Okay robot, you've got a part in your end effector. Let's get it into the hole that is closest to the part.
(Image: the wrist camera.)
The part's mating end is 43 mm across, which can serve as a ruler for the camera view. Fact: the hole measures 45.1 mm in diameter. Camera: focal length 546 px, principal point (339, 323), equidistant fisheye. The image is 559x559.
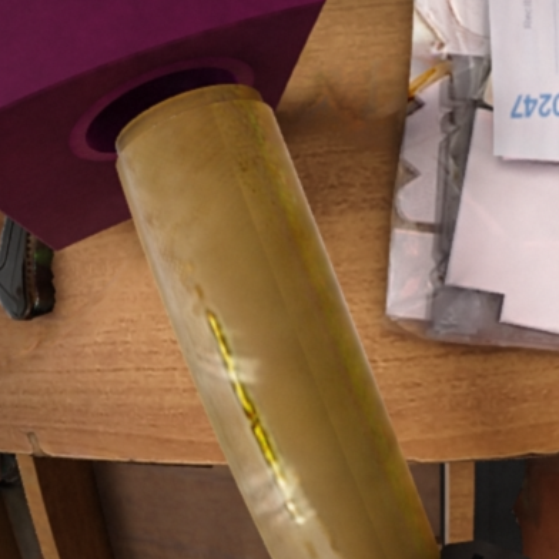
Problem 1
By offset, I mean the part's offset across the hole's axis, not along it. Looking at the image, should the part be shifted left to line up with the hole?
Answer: Yes

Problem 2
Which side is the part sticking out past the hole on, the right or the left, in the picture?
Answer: right

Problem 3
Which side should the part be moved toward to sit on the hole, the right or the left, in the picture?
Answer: left

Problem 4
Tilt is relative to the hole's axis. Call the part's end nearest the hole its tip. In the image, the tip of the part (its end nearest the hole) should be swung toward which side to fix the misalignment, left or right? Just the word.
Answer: left

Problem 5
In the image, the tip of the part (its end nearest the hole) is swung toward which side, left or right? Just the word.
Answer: right

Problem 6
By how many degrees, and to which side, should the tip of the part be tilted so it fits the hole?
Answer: 3° to the left

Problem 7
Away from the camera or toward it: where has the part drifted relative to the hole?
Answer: Toward it
